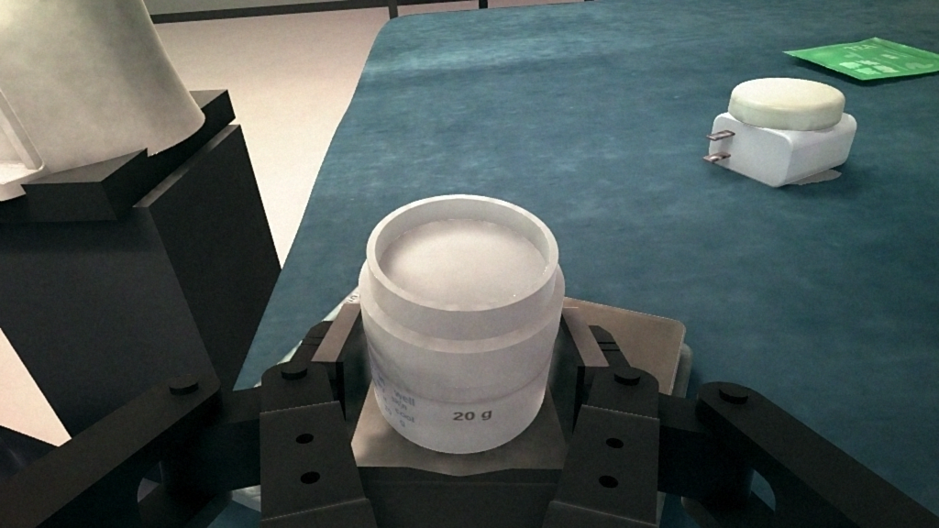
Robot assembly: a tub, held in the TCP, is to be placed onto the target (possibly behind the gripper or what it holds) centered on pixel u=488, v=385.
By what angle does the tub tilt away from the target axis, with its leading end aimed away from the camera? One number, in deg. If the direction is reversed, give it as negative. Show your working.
If it were straight, the tub would be seen about 46° from end-on
It's seen about 39° from end-on
Its top leans 46 - 39 = 7° toward the camera, so its leading end points away from the camera
Answer: 7

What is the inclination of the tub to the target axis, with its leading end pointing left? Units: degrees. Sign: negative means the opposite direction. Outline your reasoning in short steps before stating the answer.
Leading end at (459, 383)
30 mm back along its center line: (461, 305)
If it were straight, that would be at (451, 298)
The difference has a component of 9.5 px right
At about 3.95 px/mm, that's 9.5 / 3.95 = 2.4 mm
Its top leans asin(2.4 / 30) = 5° that way, so its leading end points left
Answer: 5

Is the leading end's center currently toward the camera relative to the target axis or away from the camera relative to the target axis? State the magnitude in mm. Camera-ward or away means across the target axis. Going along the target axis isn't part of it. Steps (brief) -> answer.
Leading end at (459, 383), target at (488, 385)
Gap along the axis ≈ 6.4 mm
Pushed straight on, it lands at (461, 399)
Its miss has a component of 12.4 px toward the camera
Scale that way ≈ 2.49 px/mm
Offset = 12.4 / 2.49 = 5.0 mm
Answer: toward, 5.0 mm
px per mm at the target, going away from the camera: 2.4
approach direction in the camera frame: [0.06, 0.84, 0.54]
